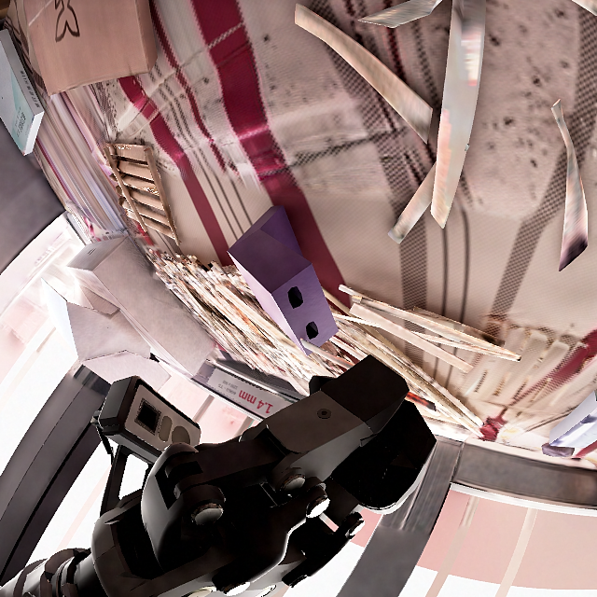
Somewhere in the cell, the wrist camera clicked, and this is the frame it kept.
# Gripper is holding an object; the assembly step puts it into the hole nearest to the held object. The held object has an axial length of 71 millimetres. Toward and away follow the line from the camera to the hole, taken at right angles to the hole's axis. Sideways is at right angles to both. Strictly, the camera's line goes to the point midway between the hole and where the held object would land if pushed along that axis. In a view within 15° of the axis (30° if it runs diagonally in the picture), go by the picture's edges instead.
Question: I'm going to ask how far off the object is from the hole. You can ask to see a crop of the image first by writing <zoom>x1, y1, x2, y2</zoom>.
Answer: <zoom>270, 320, 370, 420</zoom>
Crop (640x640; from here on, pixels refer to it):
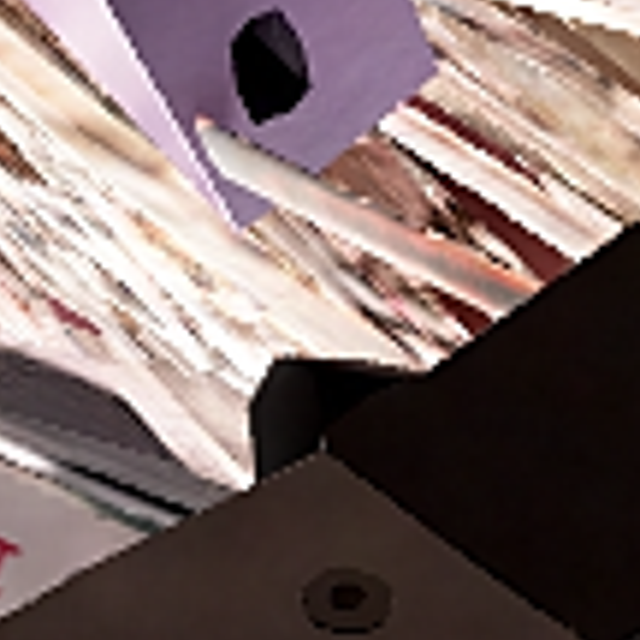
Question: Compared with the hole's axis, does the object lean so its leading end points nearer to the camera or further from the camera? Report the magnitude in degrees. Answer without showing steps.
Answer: Further, 5°
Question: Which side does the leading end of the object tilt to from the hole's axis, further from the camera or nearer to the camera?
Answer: Further
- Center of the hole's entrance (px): (269, 67)
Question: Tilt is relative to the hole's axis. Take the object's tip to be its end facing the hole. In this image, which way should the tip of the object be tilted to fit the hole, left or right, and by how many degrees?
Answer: Right, 14 degrees
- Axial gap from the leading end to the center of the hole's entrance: 0.8 mm
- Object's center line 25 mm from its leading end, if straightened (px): (407, 348)
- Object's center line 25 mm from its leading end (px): (450, 268)
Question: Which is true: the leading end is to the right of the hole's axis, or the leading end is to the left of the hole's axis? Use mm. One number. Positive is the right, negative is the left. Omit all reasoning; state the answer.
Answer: -7.3
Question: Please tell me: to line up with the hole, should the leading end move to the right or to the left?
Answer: Right
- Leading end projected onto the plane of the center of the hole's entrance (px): (207, 140)
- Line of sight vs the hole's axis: 50°
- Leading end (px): (212, 146)
